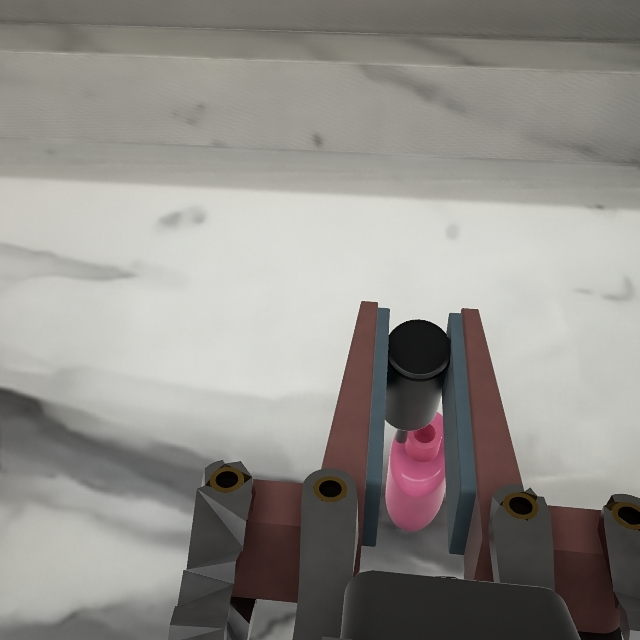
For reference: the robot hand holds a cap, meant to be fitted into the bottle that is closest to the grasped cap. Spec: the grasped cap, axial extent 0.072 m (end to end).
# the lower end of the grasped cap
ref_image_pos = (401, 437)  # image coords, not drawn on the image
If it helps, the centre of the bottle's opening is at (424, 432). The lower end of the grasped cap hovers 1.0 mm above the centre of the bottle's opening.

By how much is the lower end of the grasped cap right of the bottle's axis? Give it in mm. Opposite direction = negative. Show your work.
Bottom at (401, 437), bottle at (424, 432)
Gap along the axis ≈ 1.0 mm
Pushed straight in, it lands at (401, 438)
Its miss has a component of 22.3 px left
Scale that way ≈ 3.15 px/mm
Offset = 22.3 / 3.15 = 7.1 mm
Answer: -7.1

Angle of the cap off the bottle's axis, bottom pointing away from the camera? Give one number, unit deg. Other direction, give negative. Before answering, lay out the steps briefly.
If it were straight, the cap would be seen about 25° from end-on
It's seen about 17° from end-on
Its rear end leans 25 - 17 = 8° closer to the camera, so its bottom points farther from the camera
Answer: +8

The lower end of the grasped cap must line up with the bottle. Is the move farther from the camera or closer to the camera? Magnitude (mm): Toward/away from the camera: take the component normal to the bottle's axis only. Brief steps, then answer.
Bottom at (401, 437), bottle at (424, 432)
Gap along the axis ≈ 1.0 mm
Pushed straight in, it lands at (401, 438)
Its miss has a component of 9.4 px closer to the camera
Scale that way ≈ 2.85 px/mm
Offset = 9.4 / 2.85 = 3.3 mm
Answer: 3.3 mm farther

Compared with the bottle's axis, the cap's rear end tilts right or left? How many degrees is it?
2 degrees right

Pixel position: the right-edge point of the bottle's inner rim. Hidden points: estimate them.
(435, 434)

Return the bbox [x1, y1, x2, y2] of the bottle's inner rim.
[413, 422, 435, 443]

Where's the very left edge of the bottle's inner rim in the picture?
(413, 431)

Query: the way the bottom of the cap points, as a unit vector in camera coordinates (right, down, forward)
[0.04, 0.43, 0.90]

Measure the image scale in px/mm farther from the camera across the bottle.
2.8
